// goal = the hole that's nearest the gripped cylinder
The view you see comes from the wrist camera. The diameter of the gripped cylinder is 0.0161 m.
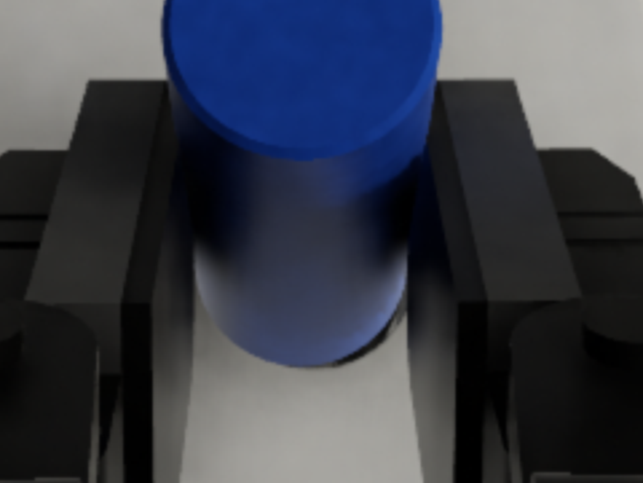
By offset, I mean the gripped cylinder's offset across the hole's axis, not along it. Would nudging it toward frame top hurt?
No
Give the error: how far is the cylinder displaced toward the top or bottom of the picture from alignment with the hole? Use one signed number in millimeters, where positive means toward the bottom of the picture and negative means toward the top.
+2.2 mm
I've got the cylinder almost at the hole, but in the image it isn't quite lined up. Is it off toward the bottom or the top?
bottom
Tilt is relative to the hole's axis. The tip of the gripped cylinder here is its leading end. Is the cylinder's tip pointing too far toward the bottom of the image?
Yes
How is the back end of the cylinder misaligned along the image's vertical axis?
Tilted up
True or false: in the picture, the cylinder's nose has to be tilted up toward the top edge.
True
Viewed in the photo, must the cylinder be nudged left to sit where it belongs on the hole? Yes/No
No
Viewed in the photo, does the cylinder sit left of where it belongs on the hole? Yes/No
Yes
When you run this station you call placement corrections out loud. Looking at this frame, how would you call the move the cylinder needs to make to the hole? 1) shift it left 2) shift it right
2
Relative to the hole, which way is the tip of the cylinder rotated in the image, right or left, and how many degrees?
Right, 7 degrees
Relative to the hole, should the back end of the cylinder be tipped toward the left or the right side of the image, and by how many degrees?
Toward the right side, 7 degrees
